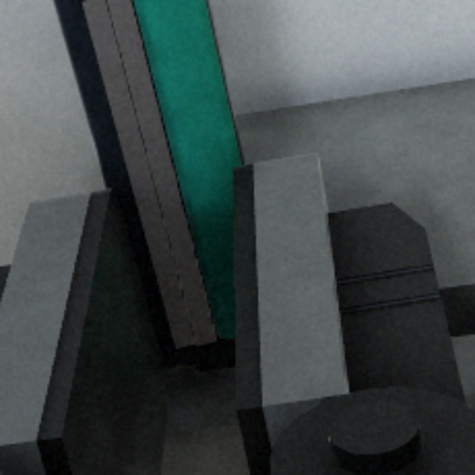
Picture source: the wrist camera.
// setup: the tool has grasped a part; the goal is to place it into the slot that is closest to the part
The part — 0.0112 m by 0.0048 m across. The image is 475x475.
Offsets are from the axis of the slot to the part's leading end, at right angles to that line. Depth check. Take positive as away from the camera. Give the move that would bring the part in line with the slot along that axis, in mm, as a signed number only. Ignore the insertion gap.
+3.4

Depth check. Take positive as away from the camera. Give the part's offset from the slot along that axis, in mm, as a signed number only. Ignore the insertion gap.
-3.4

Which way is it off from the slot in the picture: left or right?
Left

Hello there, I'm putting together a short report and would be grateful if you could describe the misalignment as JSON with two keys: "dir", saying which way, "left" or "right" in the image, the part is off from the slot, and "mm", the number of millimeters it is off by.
{"dir": "left", "mm": 1.8}

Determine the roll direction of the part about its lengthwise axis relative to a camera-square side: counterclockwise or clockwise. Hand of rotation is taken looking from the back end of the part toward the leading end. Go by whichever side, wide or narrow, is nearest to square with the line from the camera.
clockwise

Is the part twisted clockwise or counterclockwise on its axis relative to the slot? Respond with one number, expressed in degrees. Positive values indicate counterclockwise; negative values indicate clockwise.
-2

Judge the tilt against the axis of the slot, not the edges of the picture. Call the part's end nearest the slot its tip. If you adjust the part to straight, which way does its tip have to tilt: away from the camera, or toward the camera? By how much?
Away from the camera, 10 degrees

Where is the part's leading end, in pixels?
[218, 345]

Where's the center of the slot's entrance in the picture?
[238, 341]

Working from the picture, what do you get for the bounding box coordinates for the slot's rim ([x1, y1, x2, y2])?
[172, 310, 306, 372]

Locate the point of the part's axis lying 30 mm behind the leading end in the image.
[145, 54]

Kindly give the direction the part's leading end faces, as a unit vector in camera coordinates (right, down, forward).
[0.22, 0.79, 0.58]

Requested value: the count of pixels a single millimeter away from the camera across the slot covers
8.6

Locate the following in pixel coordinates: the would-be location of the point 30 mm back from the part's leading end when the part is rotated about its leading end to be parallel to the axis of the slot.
[155, 94]
